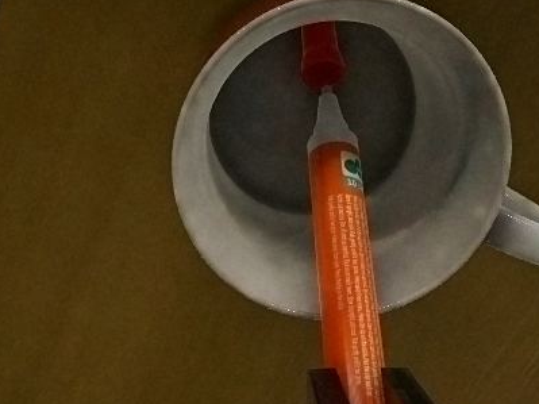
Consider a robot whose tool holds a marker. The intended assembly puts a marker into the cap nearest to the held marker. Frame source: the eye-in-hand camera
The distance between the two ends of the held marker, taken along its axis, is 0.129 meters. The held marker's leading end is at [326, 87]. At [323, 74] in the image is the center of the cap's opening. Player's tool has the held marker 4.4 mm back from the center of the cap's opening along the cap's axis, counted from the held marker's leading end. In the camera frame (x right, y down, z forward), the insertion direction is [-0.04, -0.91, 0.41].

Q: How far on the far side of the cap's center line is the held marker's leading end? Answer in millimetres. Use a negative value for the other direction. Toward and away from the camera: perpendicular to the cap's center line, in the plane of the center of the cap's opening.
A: 2
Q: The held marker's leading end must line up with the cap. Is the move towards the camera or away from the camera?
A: towards
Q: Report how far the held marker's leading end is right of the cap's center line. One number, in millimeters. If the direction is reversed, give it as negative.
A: 1
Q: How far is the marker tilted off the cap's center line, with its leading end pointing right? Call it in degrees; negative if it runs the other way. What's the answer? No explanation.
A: 0.3
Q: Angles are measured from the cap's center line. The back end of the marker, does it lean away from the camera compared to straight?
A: No
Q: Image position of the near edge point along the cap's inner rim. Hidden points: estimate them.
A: [321, 61]
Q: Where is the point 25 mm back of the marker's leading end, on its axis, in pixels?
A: [332, 144]
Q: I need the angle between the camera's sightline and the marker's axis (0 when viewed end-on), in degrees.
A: 46.6
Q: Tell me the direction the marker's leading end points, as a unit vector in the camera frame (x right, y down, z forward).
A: [-0.02, -0.89, 0.46]
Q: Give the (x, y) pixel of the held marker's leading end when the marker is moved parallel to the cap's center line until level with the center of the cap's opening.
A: [325, 77]
